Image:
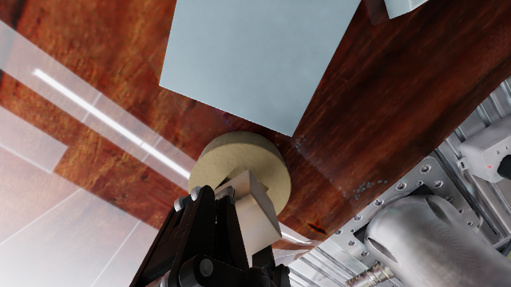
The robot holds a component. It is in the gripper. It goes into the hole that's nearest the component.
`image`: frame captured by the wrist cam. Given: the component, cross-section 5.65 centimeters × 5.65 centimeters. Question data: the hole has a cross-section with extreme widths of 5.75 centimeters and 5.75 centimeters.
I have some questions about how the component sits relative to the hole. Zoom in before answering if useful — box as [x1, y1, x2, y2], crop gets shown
[180, 120, 330, 270]
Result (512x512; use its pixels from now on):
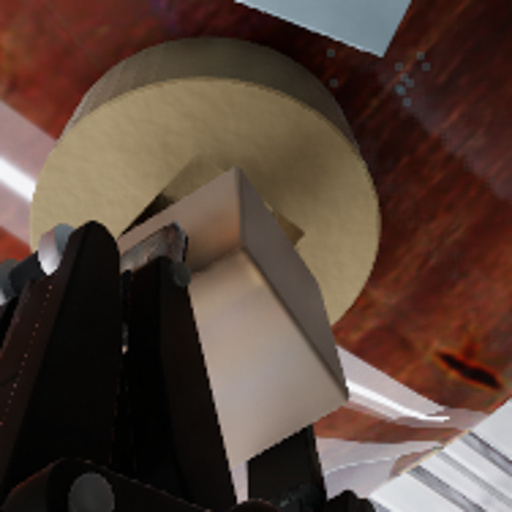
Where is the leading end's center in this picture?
(214, 265)
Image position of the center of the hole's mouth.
(207, 240)
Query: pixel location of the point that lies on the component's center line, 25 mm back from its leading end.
(213, 305)
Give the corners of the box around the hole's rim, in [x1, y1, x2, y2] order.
[107, 152, 306, 319]
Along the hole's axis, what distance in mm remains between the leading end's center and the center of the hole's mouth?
26.4 mm
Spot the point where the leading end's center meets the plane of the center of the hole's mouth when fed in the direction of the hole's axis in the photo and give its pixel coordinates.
(215, 222)
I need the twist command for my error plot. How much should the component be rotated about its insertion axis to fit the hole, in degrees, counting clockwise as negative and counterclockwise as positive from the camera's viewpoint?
17°
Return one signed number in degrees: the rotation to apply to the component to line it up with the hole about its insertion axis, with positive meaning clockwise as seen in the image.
-17
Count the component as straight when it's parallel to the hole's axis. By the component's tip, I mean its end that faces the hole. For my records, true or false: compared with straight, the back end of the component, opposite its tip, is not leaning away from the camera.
True
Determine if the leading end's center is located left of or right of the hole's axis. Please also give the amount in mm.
3.1 mm right
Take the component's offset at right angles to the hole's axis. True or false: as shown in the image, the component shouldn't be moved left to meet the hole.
False
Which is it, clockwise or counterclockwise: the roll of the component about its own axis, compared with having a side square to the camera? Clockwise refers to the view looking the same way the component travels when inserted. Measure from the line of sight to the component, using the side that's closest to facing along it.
Counterclockwise
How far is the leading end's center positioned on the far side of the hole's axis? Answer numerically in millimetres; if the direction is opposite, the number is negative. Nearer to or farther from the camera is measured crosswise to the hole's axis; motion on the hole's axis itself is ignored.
-8.8
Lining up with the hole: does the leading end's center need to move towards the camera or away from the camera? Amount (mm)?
8.8 mm away
